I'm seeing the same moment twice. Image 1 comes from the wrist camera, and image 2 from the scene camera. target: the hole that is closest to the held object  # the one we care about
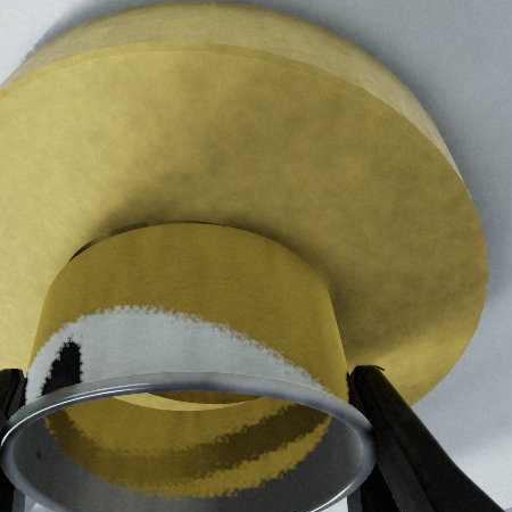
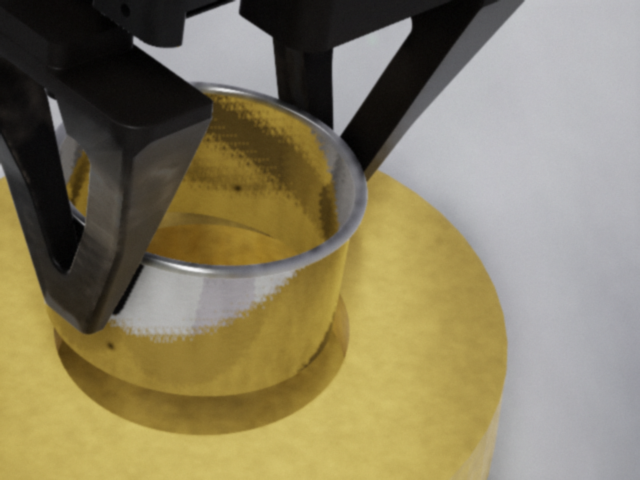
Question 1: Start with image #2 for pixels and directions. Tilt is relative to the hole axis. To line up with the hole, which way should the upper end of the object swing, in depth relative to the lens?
Toward the lens
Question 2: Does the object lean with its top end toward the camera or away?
away
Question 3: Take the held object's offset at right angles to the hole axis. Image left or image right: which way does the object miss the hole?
Image left
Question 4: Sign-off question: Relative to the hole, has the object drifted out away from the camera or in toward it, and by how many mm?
Out away from the camera, 3 mm
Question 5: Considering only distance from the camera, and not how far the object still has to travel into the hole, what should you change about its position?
Move it closer to the camera
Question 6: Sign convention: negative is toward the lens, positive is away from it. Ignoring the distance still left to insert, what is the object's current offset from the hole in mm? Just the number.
3
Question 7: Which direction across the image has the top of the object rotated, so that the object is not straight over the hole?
Right
